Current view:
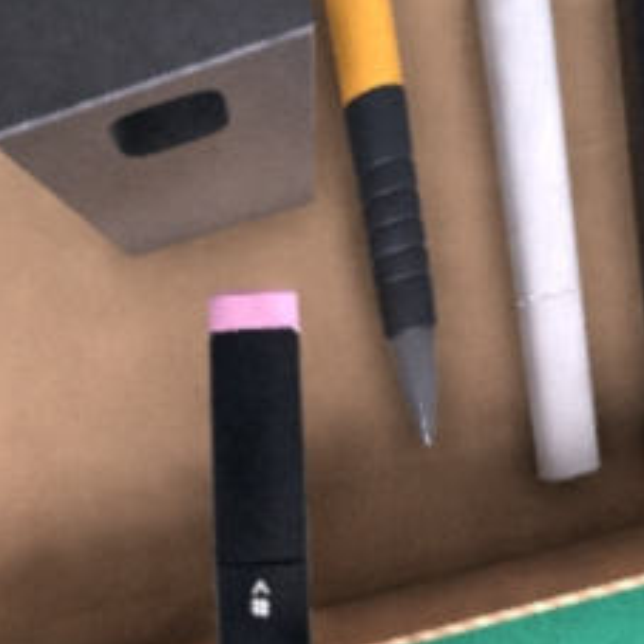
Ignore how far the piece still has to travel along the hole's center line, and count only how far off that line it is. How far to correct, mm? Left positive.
6.0 mm
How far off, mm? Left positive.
-6.0 mm
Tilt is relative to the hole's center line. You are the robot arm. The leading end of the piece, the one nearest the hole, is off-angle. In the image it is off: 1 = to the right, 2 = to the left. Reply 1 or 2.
1
